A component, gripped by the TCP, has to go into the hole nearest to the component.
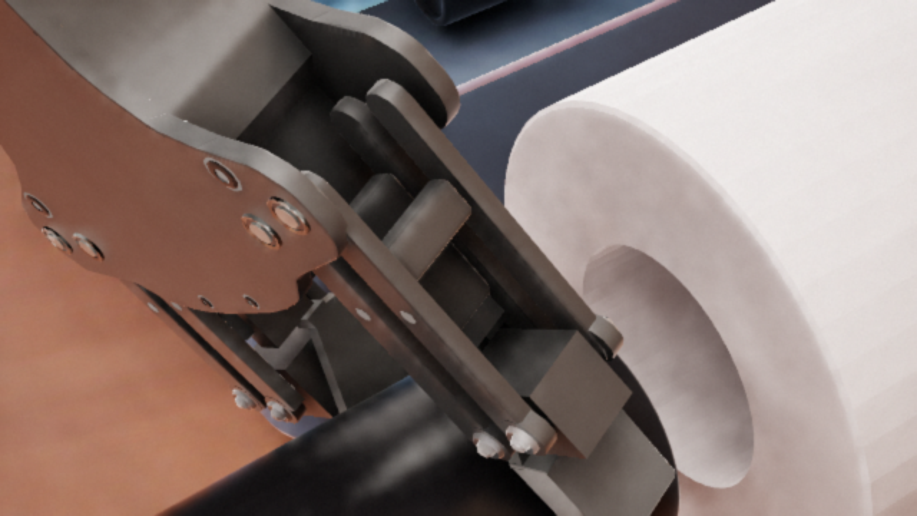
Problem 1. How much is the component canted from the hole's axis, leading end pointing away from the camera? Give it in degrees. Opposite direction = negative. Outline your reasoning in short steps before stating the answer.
If it were straight, the component would be seen about 67° from end-on
It's seen about 60° from end-on
Its back end leans 67 - 60 = 7° closer to the camera, so its leading end points farther from the camera
Final answer: 7
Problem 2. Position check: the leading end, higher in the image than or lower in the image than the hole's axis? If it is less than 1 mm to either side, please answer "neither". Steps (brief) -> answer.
Leading end at (585, 431), hole at (663, 367)
Gap along the axis ≈ 17.5 mm
Pushed straight in, it lands at (672, 382)
Its miss has a component of 17.9 px down in the image
Scale that way ≈ 6.18 px/mm
Offset = 17.9 / 6.18 = 2.9 mm
Final answer: Lower
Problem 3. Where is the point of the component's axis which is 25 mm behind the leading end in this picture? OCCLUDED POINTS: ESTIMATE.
(462, 503)
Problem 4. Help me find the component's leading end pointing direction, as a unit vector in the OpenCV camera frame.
[0.79, -0.38, 0.49]
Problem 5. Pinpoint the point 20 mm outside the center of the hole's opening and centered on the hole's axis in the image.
(564, 422)
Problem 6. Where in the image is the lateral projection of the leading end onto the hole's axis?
(577, 415)
